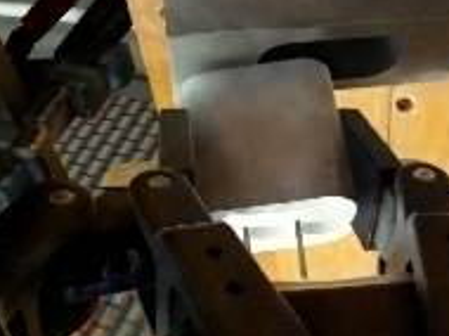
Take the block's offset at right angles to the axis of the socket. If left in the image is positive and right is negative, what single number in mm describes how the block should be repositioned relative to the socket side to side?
-22.5 mm
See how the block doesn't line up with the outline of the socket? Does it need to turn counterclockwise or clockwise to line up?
clockwise
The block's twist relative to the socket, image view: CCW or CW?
CCW
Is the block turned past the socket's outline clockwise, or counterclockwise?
counterclockwise
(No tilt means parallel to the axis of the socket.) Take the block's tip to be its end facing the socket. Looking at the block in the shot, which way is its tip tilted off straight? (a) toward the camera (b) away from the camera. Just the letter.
b
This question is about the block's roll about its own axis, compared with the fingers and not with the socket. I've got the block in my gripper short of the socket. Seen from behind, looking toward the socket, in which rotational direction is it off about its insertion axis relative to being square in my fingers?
Counter-clockwise
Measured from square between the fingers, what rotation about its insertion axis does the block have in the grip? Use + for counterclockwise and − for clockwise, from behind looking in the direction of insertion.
14°
